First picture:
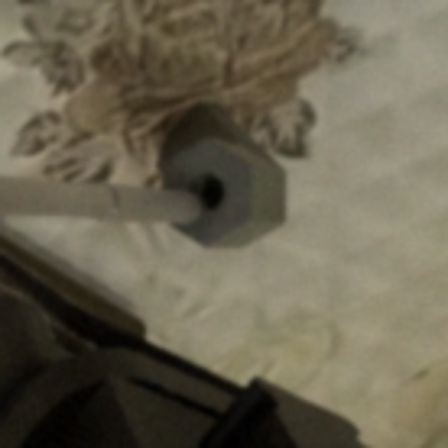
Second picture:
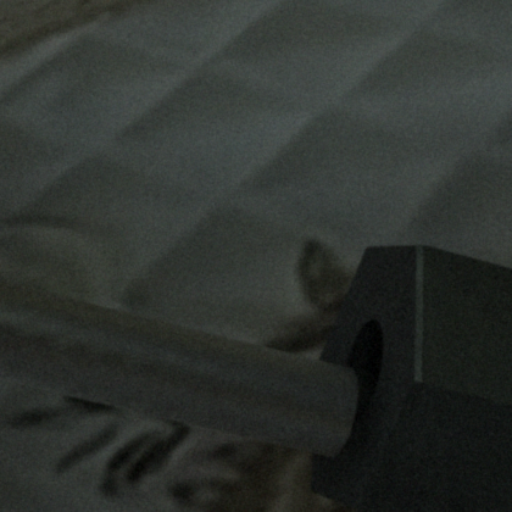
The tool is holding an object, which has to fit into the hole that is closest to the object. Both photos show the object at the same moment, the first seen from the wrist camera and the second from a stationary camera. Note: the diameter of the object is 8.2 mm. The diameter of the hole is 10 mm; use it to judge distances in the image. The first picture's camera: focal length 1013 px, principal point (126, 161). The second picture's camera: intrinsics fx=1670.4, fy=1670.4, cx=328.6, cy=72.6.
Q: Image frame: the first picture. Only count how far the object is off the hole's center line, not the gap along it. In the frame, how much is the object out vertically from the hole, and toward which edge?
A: 4.5 mm, toward the bottom edge
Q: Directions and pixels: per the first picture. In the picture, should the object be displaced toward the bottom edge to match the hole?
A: No
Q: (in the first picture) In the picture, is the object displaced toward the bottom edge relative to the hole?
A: Yes
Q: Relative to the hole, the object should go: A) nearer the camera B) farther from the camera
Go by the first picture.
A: A
